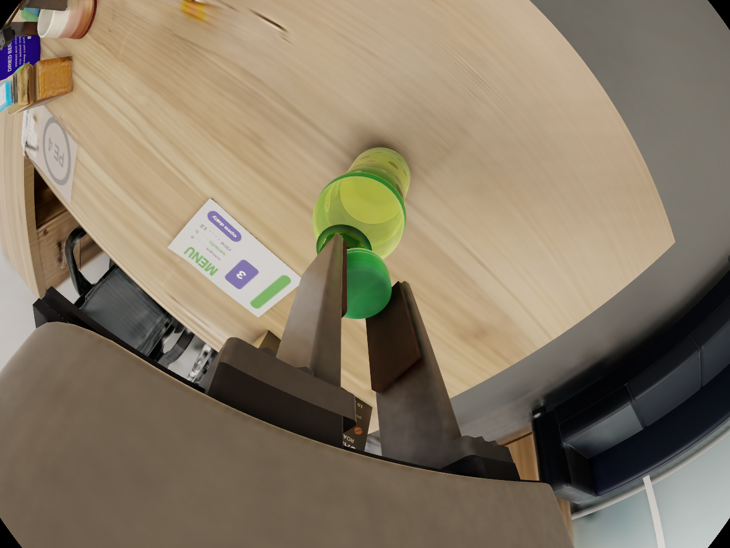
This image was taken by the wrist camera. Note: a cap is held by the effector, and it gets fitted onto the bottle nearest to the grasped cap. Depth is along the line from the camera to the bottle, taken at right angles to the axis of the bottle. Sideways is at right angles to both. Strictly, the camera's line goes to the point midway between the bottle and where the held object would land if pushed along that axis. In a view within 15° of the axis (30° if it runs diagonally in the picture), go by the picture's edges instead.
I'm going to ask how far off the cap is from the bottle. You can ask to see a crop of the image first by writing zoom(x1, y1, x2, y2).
zoom(240, 200, 400, 360)
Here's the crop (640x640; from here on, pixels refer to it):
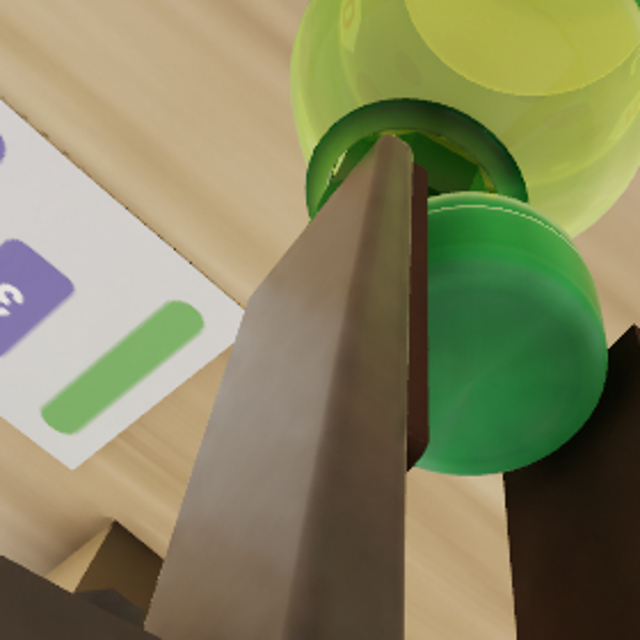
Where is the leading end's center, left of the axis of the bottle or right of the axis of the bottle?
Right
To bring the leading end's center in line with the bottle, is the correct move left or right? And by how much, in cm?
Left, 1.10 cm
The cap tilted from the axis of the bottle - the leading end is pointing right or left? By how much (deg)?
Left, 12 degrees
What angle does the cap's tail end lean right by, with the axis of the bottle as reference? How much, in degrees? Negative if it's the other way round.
12
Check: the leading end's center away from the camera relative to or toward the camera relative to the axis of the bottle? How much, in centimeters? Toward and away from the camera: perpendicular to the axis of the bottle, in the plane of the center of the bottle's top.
Toward, 0.79 cm
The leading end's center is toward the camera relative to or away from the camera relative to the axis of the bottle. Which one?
Toward
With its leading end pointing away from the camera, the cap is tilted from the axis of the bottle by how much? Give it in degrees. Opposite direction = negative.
5
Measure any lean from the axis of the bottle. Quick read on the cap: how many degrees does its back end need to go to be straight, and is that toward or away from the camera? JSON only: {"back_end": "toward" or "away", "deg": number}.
{"back_end": "away", "deg": 5}
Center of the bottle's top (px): [391, 252]
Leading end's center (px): [467, 302]
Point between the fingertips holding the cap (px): [467, 322]
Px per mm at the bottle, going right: 7.6
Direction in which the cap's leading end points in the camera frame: [-0.06, -0.53, 0.85]
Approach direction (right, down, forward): [0.16, -0.53, 0.83]
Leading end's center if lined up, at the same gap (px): [360, 317]
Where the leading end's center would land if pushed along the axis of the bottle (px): [490, 237]
